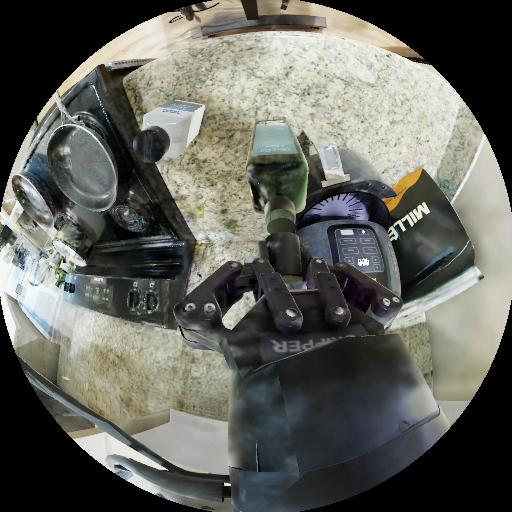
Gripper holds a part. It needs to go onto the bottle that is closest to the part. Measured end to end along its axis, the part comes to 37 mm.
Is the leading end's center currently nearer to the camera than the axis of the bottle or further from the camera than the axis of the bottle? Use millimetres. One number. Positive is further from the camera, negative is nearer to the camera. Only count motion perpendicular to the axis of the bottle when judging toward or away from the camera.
1.6

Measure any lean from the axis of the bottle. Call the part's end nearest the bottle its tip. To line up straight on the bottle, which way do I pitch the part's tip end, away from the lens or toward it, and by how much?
Away from the lens, 11°
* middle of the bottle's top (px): [281, 228]
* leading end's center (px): [282, 240]
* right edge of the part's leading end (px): [298, 239]
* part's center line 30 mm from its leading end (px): [284, 271]
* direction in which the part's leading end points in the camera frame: [0.00, -0.92, 0.38]
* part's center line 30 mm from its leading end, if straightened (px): [283, 269]
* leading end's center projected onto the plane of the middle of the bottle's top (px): [281, 229]
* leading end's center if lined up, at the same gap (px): [281, 239]
